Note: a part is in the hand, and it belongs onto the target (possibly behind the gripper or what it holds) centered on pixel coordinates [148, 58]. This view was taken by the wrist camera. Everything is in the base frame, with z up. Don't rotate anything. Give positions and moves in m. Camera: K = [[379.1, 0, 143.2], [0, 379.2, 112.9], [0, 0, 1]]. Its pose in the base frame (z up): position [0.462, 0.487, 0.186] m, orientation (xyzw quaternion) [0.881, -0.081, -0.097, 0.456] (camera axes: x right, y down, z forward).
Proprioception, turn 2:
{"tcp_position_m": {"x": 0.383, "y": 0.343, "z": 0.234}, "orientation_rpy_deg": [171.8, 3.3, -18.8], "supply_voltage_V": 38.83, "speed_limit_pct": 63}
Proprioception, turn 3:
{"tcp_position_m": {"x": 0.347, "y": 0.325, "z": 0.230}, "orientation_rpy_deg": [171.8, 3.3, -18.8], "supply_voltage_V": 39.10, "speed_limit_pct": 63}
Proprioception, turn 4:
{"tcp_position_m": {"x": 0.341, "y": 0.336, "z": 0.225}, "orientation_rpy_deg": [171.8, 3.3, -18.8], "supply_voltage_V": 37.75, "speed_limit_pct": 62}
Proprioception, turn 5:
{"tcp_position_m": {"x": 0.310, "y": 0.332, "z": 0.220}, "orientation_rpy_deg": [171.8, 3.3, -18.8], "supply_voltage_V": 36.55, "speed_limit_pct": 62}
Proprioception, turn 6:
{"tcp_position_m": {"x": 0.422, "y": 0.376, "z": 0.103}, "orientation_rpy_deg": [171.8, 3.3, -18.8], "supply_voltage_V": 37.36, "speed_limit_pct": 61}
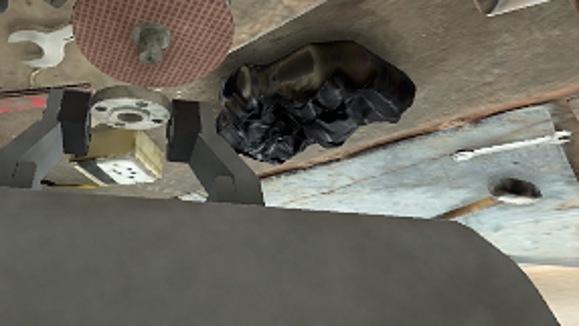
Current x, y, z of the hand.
{"x": 0.422, "y": 0.376, "z": 0.103}
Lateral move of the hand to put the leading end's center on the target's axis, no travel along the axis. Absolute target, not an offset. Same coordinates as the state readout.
{"x": 0.429, "y": 0.384, "z": 0.103}
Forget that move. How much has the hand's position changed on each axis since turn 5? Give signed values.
{"x": 0.112, "y": 0.044, "z": -0.117}
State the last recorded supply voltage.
37.36 V
